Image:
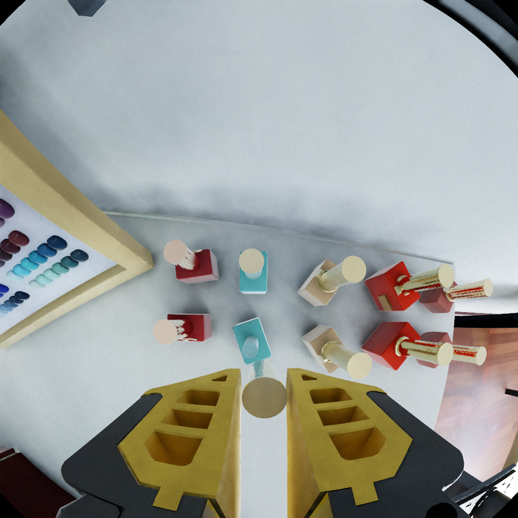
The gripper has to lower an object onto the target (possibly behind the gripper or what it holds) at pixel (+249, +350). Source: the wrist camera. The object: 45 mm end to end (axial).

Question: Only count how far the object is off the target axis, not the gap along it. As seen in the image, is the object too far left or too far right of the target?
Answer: Too far right
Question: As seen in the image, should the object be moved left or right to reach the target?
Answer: Left
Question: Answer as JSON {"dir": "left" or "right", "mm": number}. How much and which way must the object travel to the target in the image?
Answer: {"dir": "left", "mm": 6.9}
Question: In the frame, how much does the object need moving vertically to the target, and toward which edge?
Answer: 7.8 mm, toward the top edge
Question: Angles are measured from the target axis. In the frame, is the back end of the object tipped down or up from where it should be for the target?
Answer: up
